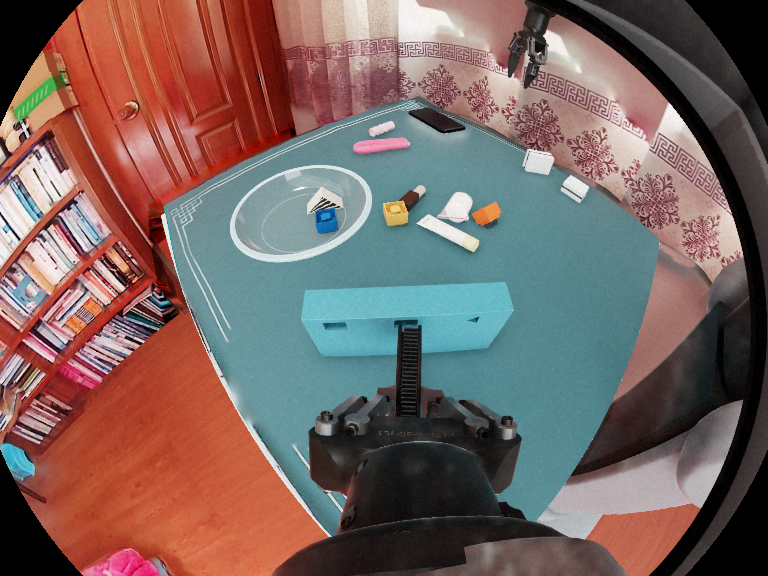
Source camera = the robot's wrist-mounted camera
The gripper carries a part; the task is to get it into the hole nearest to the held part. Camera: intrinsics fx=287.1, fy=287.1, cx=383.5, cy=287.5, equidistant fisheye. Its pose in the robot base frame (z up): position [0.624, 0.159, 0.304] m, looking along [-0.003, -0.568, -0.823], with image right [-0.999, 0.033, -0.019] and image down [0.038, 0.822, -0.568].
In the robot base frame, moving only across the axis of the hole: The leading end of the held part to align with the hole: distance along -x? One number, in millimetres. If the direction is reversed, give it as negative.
-3.0
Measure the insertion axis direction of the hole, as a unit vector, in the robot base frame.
[0.00, -1.00, 0.00]
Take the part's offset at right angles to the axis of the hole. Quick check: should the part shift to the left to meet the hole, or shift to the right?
It should shift to the left.
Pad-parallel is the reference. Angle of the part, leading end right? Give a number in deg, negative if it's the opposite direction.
0
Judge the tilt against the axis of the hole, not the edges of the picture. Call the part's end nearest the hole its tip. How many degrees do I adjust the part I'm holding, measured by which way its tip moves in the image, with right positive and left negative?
-6°
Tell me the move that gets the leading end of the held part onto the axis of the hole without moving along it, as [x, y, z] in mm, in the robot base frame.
[3.0, 0.0, -0.3]
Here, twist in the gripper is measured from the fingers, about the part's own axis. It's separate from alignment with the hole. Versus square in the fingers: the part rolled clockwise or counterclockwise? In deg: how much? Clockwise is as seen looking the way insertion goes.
Clockwise, 1 degree
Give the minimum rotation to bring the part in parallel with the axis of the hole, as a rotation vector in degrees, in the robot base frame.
[0, 0, 6]
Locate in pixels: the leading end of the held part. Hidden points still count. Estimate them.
[409, 327]
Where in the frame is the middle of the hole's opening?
[406, 323]
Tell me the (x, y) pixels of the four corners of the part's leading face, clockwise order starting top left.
[398, 323], [422, 324], [420, 331], [397, 330]
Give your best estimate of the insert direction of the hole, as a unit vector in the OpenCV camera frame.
[-0.03, -0.82, 0.57]
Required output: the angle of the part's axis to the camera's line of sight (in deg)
63 degrees
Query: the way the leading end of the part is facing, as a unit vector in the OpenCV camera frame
[0.07, -0.83, 0.56]
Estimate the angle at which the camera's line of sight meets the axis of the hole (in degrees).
63 degrees
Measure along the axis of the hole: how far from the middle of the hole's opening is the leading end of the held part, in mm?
4.0 mm
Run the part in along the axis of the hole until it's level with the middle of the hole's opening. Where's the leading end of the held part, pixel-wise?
[409, 323]
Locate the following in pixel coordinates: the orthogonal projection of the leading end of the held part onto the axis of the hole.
[406, 327]
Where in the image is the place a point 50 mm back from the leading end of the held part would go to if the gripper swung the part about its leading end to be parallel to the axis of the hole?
[414, 381]
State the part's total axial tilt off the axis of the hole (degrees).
6 degrees
